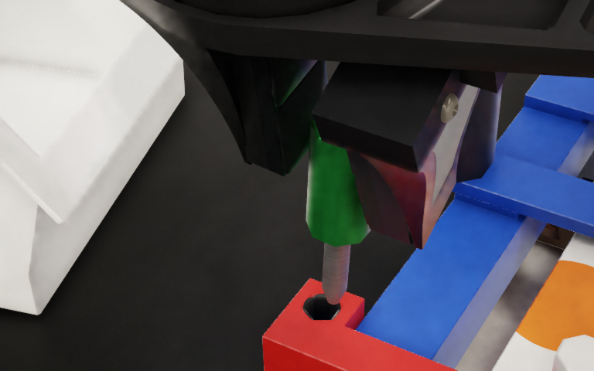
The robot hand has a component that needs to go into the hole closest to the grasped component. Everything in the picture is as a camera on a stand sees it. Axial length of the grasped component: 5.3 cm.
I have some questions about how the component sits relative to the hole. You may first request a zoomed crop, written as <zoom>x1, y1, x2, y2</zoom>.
<zoom>230, 111, 490, 371</zoom>
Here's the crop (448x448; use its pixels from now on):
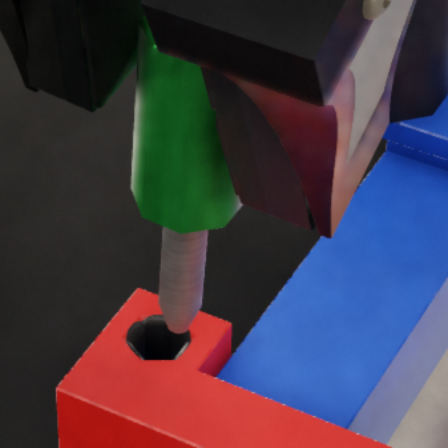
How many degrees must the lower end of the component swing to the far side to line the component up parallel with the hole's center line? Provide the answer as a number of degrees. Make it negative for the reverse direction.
-2
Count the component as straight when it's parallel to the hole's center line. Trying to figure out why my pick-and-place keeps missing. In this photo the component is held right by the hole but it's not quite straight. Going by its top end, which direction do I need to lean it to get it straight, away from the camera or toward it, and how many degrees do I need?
Away from the camera, 2°
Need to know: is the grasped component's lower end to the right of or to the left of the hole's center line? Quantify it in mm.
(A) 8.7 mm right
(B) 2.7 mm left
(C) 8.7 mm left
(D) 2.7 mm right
D
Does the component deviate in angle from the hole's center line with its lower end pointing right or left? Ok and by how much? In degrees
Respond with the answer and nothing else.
3 degrees left
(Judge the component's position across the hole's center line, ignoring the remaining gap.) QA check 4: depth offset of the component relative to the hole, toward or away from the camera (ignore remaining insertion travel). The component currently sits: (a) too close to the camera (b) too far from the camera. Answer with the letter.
a
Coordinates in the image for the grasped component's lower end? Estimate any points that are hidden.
(178, 327)
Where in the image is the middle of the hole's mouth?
(159, 337)
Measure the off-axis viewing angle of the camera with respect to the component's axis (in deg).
44
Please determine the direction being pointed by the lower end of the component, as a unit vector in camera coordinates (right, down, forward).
[-0.03, 0.76, 0.64]
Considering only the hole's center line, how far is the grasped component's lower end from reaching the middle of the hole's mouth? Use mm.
9.7 mm
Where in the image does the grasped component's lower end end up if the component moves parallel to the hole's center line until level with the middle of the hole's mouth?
(178, 376)
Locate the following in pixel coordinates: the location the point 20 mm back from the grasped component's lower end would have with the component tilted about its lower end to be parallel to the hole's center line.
(178, 218)
